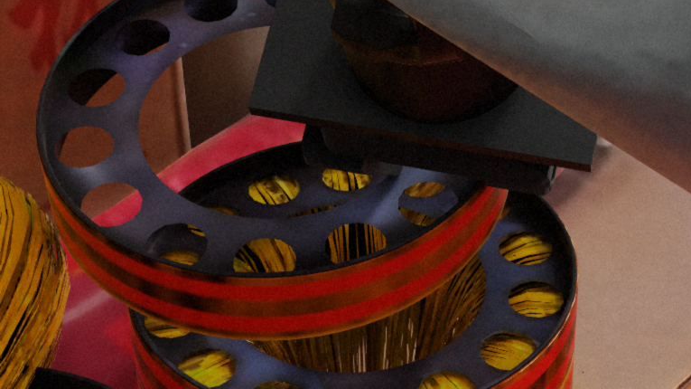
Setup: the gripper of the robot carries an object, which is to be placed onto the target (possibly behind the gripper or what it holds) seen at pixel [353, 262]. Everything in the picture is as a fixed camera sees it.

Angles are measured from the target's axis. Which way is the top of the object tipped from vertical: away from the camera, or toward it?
toward

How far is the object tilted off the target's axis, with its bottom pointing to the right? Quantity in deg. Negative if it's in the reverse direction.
+0.7

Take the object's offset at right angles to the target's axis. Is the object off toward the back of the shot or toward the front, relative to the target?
Toward the back

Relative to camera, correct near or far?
Near

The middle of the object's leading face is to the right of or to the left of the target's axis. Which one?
Left
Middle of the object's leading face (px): [282, 160]
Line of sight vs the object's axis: 44.8°
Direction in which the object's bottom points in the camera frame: [-0.01, 0.72, 0.70]
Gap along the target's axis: 36.5 mm
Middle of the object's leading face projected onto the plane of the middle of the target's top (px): [287, 240]
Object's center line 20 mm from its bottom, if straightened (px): [279, 114]
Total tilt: 10.1°
